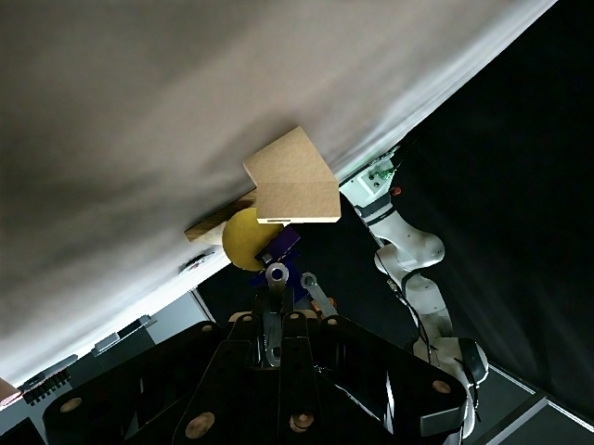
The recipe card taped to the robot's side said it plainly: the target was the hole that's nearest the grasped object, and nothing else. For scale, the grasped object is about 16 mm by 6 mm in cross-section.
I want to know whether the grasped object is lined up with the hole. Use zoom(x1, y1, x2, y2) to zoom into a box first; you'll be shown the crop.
zoom(160, 160, 360, 360)
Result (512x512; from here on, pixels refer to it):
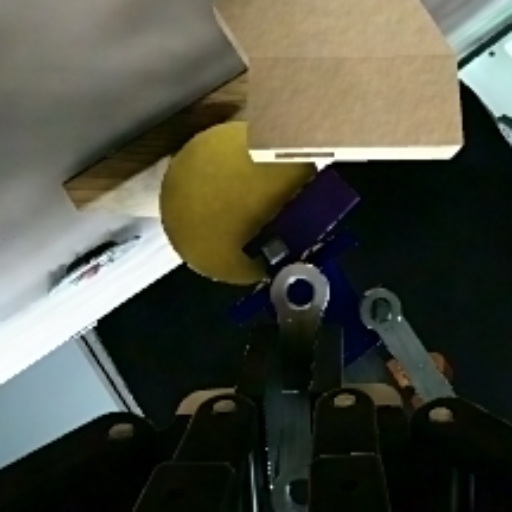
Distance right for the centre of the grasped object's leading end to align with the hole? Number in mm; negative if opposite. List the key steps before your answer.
Leading end at [300, 263], hole at [304, 155]
Gap along the axis ≈ 30.3 mm
Pushed straight in, it lands at [299, 158]
Its miss has a component of 5.3 px left
Scale that way ≈ 3.44 px/mm
Offset = 5.3 / 3.44 = 1.5 mm
=> 1.5
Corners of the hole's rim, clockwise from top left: [273, 152], [334, 151], [333, 157], [274, 159]
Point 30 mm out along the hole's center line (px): [305, 261]
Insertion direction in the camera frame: [-0.03, -0.97, 0.23]
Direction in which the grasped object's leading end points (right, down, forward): [-0.03, -0.98, 0.20]
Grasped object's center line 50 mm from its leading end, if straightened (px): [302, 456]
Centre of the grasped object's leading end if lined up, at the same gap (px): [305, 262]
